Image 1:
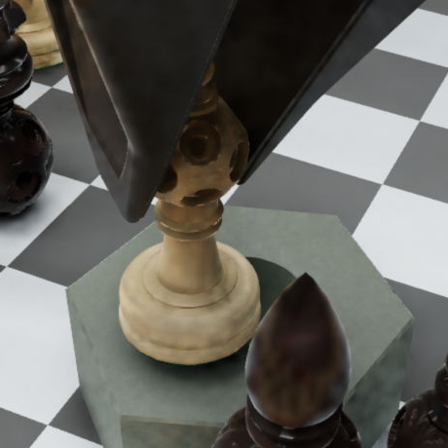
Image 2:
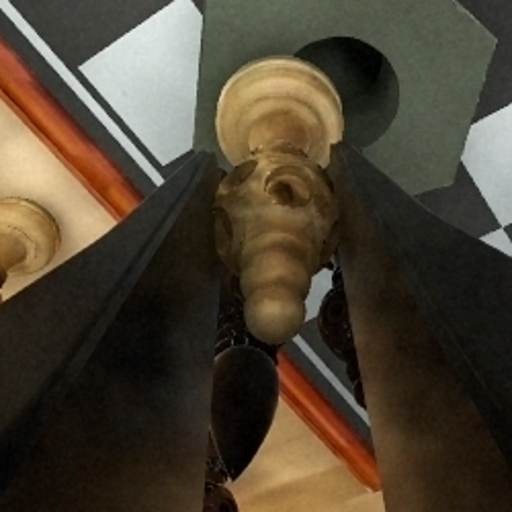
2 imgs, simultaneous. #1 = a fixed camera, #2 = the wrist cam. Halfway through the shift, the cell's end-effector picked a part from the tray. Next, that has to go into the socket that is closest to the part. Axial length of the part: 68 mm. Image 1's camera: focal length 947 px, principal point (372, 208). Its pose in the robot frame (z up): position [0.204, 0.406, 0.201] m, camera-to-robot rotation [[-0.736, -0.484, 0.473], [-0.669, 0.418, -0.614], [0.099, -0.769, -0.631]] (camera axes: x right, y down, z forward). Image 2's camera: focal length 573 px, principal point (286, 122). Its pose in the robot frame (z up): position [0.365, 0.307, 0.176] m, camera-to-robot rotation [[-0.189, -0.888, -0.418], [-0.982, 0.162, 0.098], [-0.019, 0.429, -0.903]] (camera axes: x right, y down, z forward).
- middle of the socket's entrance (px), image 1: (241, 302)
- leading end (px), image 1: (191, 315)
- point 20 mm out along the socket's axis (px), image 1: (243, 232)
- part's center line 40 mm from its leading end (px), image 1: (188, 158)
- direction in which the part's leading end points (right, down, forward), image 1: [-0.10, 0.77, 0.62]
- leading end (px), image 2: (280, 112)
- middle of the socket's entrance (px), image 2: (337, 98)
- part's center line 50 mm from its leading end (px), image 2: (274, 250)
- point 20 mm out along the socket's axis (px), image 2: (343, 137)
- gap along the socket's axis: 4.5 mm
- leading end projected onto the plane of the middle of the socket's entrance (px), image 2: (281, 104)
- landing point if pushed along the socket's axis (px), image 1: (191, 330)
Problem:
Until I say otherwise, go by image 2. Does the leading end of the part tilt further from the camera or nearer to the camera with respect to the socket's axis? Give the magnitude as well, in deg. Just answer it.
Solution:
0°
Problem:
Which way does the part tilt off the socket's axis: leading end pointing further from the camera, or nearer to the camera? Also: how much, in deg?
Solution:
0°
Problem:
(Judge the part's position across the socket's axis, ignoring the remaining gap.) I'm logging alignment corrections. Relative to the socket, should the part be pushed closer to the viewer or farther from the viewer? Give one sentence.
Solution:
It should be pushed closer to the viewer.
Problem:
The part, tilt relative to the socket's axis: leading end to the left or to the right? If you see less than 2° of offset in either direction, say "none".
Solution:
none
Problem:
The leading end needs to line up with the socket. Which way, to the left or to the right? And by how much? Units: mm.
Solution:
right, 13.2 mm
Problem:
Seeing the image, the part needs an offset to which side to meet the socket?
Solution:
The right
